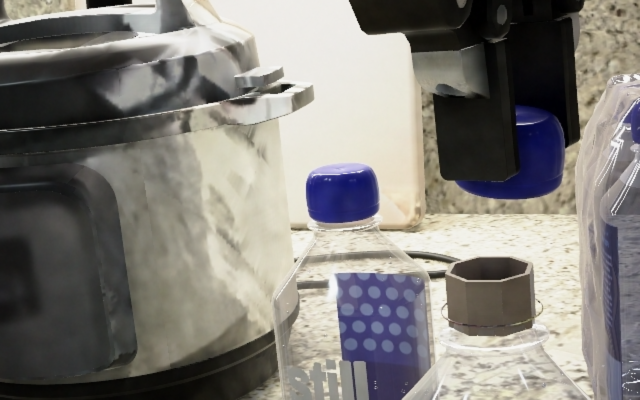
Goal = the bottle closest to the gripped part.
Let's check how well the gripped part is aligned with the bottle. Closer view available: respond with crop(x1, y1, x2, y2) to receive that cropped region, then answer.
crop(400, 100, 620, 320)
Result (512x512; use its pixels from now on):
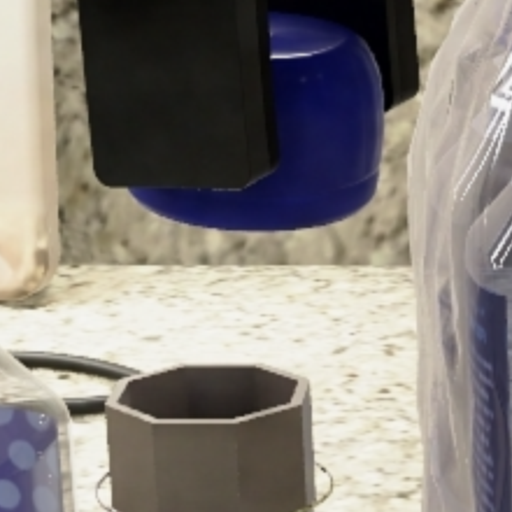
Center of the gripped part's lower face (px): (249, 193)

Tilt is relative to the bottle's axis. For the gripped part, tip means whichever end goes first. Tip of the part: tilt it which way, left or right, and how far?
5° to the right

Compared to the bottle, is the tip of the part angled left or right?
Left.
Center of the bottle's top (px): (207, 391)
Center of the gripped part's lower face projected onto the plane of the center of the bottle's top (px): (260, 383)
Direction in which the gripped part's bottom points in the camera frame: [0.03, 0.94, 0.33]
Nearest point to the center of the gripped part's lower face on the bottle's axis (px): (195, 200)

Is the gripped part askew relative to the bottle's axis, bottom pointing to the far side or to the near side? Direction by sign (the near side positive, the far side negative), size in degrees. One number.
-5

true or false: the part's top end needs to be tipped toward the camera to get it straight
false
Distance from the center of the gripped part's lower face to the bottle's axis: 7.1 mm
